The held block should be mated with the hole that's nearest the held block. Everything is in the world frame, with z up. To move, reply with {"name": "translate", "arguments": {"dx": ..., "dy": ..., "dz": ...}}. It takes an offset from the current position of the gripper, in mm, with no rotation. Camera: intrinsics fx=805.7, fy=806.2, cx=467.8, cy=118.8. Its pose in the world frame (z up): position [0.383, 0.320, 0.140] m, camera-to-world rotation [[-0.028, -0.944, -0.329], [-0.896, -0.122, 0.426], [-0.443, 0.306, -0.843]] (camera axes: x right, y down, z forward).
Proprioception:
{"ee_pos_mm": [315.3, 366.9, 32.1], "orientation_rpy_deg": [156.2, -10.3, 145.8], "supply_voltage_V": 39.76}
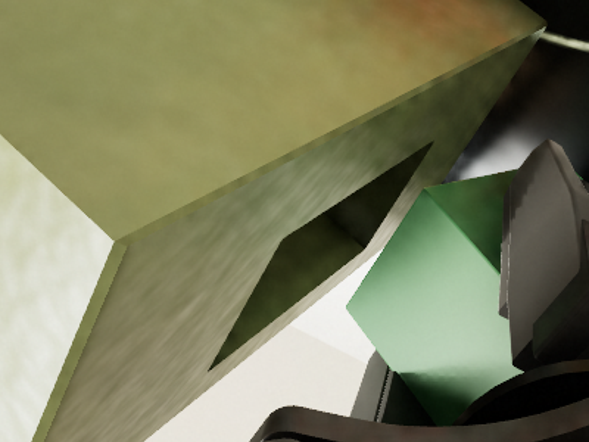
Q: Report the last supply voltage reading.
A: 39.76 V

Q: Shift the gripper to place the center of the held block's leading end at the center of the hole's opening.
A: {"name": "translate", "arguments": {"dx": 3.1, "dy": 12.5, "dz": 18.5}}
